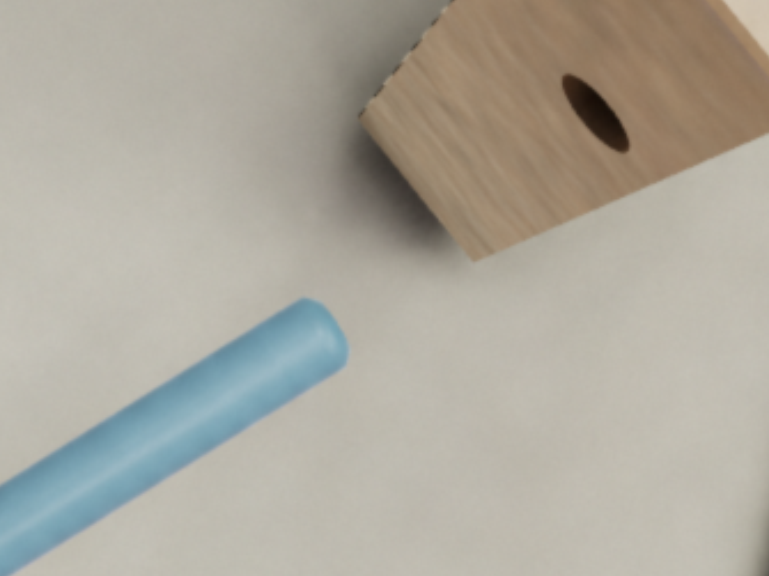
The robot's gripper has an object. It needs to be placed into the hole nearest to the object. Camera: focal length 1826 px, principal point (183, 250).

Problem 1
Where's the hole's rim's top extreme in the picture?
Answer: (563, 75)
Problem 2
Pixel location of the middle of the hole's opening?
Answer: (595, 113)
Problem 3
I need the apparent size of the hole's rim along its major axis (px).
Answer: 100 px
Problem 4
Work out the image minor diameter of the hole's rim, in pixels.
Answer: 31 px
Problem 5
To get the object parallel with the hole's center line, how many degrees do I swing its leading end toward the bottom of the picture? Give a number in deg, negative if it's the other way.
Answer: -7
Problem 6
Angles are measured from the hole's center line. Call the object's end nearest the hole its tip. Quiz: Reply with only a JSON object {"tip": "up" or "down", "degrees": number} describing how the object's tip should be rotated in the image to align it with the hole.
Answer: {"tip": "up", "degrees": 7}
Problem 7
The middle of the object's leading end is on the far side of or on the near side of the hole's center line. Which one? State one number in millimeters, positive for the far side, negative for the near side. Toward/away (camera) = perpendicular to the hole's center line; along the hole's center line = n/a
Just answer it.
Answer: -6.8
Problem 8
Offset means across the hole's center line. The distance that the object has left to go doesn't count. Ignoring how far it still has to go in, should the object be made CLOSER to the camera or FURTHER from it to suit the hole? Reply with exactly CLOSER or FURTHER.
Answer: FURTHER
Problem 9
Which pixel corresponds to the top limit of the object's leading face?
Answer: (311, 290)
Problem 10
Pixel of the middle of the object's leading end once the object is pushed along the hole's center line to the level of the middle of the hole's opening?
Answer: (617, 98)
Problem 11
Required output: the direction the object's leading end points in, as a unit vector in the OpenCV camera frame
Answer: [0.85, -0.52, 0.09]
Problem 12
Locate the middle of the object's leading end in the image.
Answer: (334, 325)
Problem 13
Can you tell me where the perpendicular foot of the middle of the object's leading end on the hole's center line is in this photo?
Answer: (324, 330)
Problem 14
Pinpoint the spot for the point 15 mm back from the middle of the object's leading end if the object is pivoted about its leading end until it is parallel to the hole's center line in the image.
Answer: (185, 444)
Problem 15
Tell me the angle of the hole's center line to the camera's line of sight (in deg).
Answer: 72°
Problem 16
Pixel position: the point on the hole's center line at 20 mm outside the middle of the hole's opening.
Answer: (411, 260)
